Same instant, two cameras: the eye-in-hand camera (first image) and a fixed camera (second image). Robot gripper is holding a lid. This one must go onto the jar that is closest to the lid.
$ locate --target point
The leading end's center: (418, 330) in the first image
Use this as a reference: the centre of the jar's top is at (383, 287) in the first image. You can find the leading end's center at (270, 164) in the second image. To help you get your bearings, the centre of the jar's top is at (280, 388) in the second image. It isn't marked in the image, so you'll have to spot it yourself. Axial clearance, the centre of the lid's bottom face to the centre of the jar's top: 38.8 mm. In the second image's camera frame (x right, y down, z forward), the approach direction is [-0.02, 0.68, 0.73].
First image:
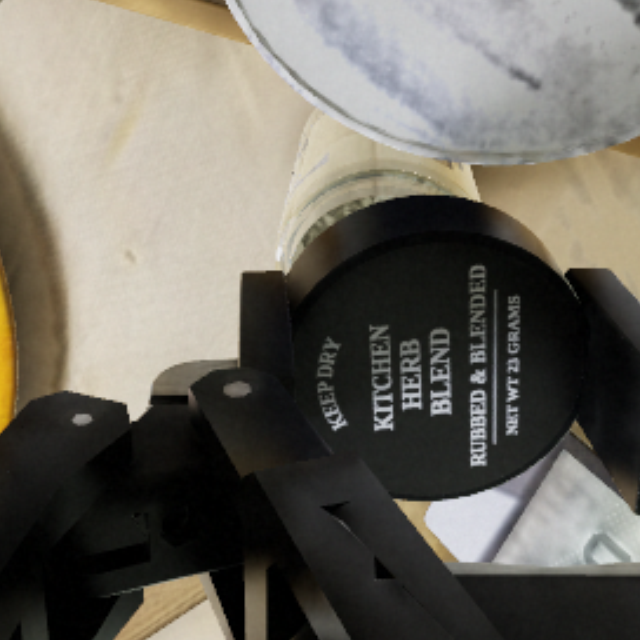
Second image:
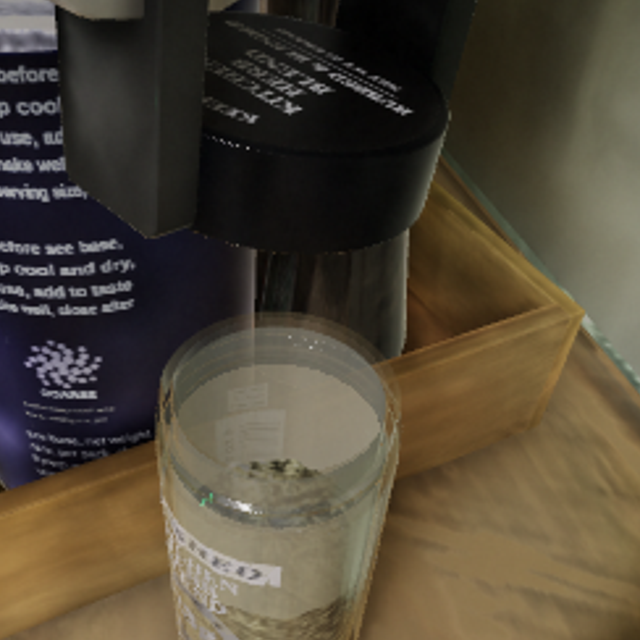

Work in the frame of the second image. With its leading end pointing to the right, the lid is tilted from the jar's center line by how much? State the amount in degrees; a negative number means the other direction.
-8
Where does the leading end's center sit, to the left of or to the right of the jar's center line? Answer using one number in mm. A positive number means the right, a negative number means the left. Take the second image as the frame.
-3.1
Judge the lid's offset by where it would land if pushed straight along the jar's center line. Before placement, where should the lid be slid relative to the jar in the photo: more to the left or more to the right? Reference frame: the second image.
It should be slid more to the right.
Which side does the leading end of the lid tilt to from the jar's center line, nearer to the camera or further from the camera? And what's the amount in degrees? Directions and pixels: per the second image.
Nearer, 3°
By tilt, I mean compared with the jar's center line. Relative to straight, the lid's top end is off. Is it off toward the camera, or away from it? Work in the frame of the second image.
away
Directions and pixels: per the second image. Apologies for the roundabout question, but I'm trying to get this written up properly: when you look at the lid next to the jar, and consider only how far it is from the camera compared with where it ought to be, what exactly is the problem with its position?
It's too far from the camera
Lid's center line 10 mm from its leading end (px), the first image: (429, 362)
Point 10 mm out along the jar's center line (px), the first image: (384, 308)
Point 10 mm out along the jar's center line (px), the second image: (282, 348)
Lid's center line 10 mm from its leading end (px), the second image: (281, 102)
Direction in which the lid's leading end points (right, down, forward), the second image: [-0.15, 0.70, 0.70]
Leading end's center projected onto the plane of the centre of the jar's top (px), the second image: (264, 349)
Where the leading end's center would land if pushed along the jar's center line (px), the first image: (410, 245)
